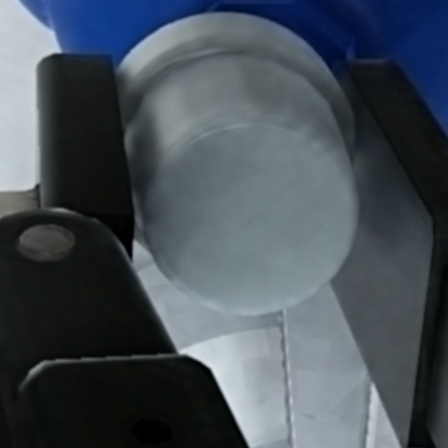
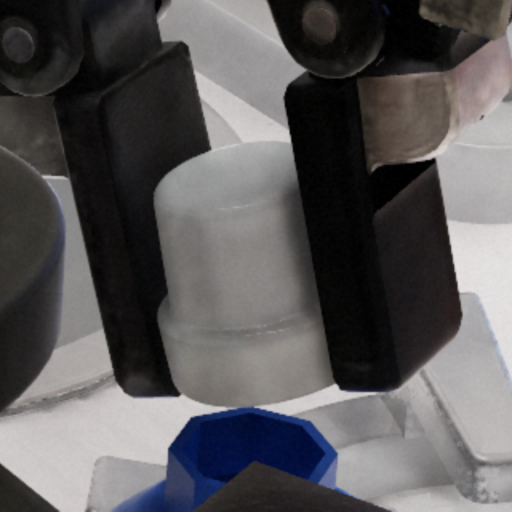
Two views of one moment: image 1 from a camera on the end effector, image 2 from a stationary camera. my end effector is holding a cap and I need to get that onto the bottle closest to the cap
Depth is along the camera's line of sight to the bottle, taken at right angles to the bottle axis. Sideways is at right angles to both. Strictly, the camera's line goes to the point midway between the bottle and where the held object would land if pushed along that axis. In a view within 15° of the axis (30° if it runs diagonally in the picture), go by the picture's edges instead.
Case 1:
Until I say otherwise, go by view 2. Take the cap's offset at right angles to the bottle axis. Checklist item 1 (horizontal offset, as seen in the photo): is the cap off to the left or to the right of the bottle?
Right

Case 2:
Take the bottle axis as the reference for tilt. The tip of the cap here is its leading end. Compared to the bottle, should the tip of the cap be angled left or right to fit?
Left.

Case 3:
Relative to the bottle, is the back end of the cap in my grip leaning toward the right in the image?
No

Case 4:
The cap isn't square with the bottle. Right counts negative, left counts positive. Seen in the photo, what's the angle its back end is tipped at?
15°

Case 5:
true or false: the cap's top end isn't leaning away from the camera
false
